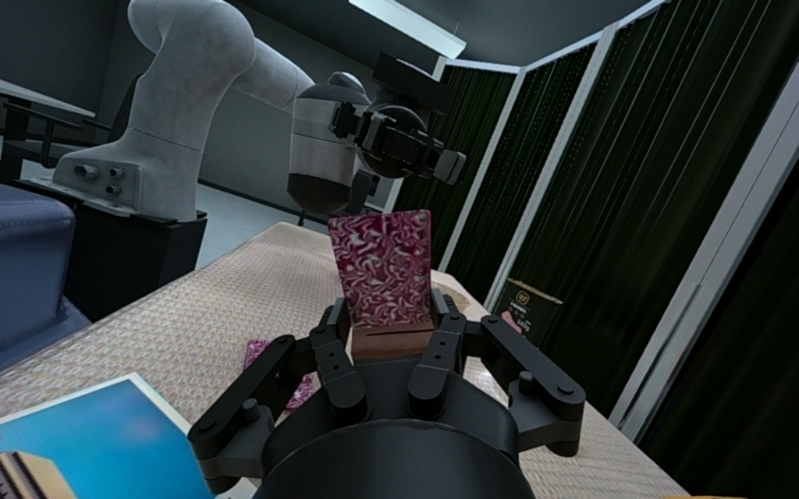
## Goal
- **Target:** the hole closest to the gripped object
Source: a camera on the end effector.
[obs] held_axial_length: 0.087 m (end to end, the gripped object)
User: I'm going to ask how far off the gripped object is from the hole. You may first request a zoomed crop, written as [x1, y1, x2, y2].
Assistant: [310, 180, 510, 380]
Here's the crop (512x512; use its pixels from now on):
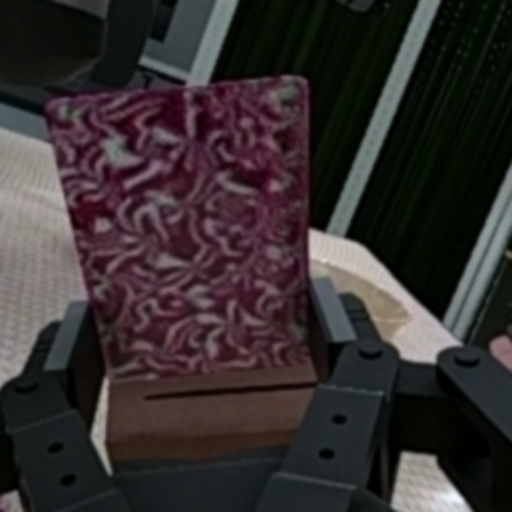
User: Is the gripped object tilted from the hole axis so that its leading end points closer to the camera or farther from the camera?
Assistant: Closer
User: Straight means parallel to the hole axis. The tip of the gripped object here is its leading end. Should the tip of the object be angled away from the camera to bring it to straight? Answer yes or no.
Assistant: yes
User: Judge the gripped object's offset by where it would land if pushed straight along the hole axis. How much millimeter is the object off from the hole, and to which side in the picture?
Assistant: 10 mm to the left
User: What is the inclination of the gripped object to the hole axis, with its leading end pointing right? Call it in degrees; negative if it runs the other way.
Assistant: 3
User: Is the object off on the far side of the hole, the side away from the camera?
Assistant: No
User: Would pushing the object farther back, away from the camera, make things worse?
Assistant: No
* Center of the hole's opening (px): (244, 390)
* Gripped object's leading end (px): (209, 373)
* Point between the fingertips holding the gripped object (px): (203, 324)
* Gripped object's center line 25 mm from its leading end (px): (201, 305)
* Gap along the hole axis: 12 mm
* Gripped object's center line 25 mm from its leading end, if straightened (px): (206, 315)
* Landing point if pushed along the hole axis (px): (210, 396)
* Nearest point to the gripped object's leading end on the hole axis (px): (244, 366)
